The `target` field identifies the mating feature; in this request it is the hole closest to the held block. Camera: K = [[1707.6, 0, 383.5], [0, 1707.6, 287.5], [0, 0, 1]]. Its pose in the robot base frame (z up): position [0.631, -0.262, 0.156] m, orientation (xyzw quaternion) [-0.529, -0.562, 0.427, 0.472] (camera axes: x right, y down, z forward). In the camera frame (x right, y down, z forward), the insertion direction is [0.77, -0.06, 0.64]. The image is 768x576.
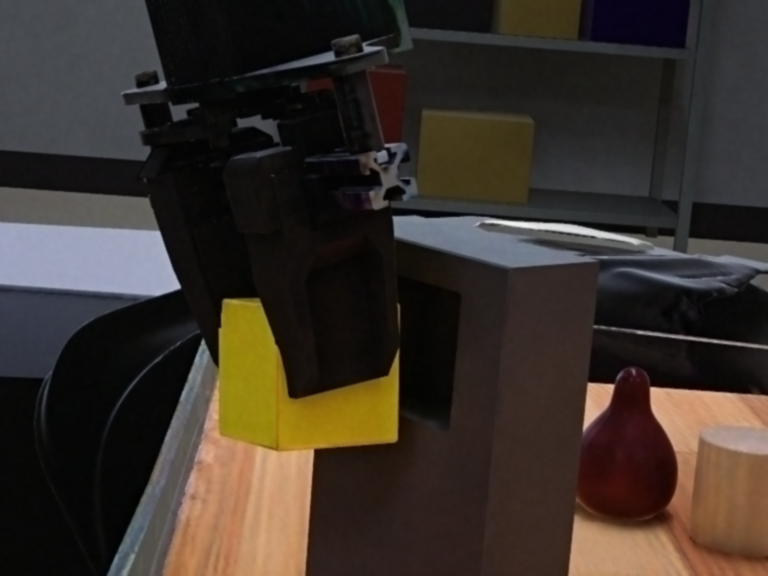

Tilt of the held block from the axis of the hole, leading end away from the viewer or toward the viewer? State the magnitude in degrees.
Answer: 8 degrees toward
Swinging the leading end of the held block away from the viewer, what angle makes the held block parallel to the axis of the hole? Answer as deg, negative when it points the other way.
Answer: +8
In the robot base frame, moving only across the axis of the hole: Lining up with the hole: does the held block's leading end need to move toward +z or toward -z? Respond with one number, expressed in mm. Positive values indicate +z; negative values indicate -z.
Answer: +5.2
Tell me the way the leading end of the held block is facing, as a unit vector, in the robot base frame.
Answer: [-0.52, 0.86, -0.01]
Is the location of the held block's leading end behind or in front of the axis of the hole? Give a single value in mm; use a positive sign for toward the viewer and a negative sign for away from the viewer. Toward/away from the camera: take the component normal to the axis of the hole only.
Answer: -8.7
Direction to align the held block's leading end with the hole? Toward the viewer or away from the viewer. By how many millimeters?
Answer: 8.7 mm toward
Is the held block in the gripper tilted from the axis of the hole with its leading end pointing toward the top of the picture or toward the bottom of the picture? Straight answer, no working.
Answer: Down
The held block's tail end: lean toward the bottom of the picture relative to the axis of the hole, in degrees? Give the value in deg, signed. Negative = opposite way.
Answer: -3
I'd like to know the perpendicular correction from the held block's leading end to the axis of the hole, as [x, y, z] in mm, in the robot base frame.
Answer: [5.8, 4.7, 5.2]
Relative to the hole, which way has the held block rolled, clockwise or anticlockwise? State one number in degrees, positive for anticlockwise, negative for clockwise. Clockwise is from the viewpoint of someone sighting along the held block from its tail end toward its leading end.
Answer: +8
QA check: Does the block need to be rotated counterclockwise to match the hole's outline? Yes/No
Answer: No
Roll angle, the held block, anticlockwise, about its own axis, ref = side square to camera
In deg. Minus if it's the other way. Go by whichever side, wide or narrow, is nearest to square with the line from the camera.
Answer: -7
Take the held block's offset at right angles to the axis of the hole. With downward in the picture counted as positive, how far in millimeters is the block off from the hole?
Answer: +2.8 mm
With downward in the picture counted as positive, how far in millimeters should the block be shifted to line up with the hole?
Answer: -2.8 mm
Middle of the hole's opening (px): [411, 348]
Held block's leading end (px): [366, 366]
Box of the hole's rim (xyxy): [364, 267, 461, 433]
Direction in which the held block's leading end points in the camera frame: [0.85, -0.02, 0.52]
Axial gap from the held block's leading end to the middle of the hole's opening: 6.0 mm
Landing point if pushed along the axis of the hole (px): [387, 364]
